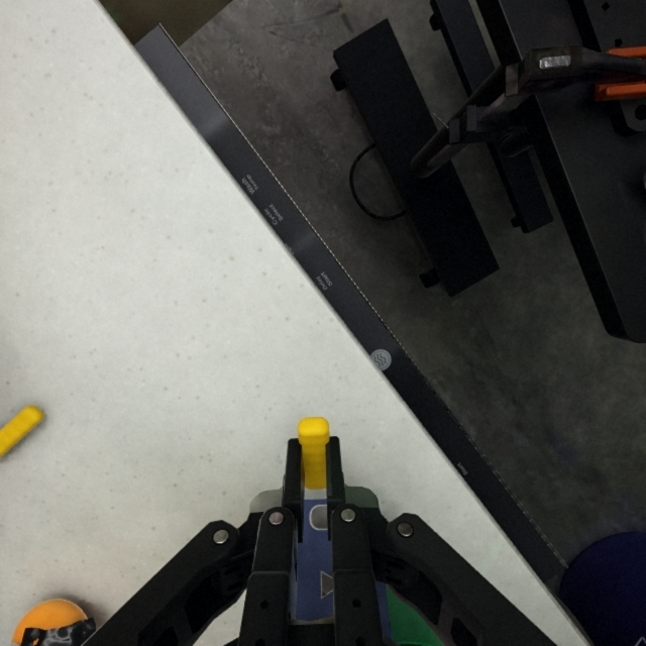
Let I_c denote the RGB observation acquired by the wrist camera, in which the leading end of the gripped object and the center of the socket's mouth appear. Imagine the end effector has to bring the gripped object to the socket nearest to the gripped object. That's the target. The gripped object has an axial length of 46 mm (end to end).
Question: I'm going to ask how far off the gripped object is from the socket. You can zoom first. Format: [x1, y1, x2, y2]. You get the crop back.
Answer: [220, 430, 380, 590]
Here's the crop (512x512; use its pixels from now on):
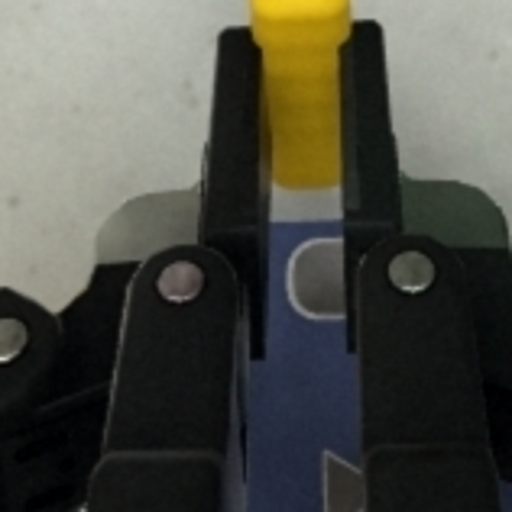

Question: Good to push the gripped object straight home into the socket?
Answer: No. Move the gripped object 4.6 mm right and 4.0 mm away from the camera. Then slide it straight in.
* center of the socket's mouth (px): [340, 277]
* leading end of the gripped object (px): [309, 170]
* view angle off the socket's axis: 26 degrees
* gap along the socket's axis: 43.0 mm
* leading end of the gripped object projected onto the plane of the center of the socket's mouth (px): [315, 301]
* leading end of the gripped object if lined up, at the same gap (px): [338, 145]
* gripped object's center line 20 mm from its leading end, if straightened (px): [305, 96]
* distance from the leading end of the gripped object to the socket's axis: 6.1 mm
